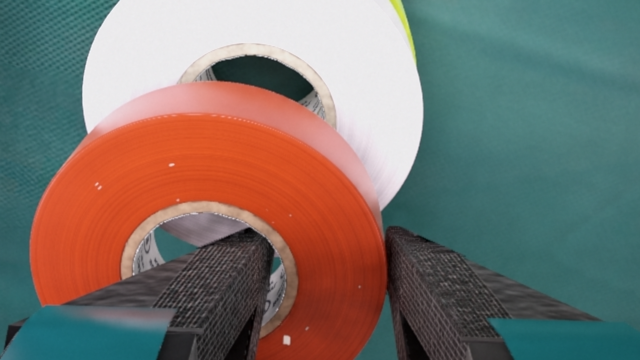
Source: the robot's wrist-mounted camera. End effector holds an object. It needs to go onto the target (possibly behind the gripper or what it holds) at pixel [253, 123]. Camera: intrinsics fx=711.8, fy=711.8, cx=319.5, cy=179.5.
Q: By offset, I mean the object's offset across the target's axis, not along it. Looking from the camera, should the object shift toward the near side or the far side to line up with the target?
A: Near side

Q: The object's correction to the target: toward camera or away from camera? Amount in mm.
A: Toward camera, 26.6 mm.

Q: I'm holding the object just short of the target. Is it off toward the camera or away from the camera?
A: It's off away from the camera.

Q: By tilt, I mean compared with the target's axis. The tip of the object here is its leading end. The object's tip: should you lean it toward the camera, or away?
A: toward

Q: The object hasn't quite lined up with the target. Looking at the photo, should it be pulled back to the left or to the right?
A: It should be pulled back to the right.
